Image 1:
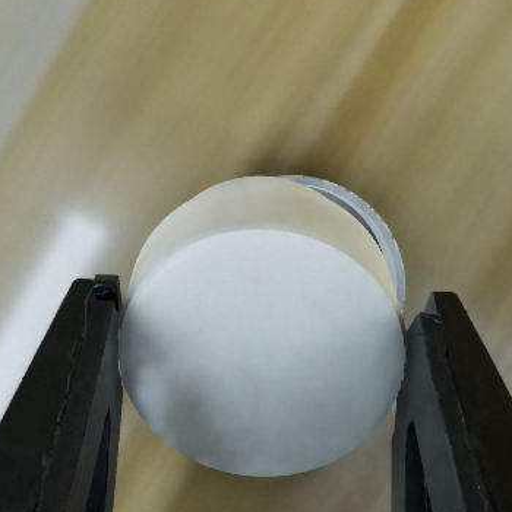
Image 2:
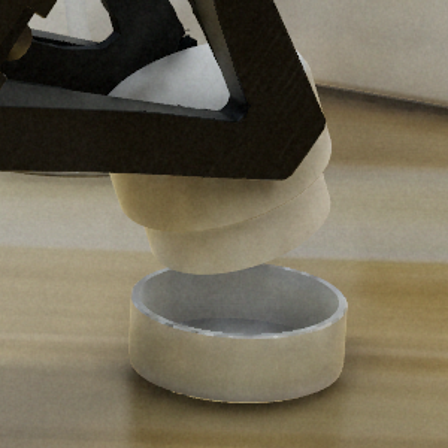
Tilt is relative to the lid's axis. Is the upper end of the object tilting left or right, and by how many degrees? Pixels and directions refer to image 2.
Left, 17 degrees

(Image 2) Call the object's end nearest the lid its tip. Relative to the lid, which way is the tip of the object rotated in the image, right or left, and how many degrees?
Right, 17 degrees

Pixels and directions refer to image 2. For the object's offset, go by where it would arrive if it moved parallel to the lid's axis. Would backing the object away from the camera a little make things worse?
Yes

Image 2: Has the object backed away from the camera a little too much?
Yes

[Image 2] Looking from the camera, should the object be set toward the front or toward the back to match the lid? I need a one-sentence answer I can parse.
It should be set toward the front.

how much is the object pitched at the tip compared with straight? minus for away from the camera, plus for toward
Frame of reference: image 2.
-10°
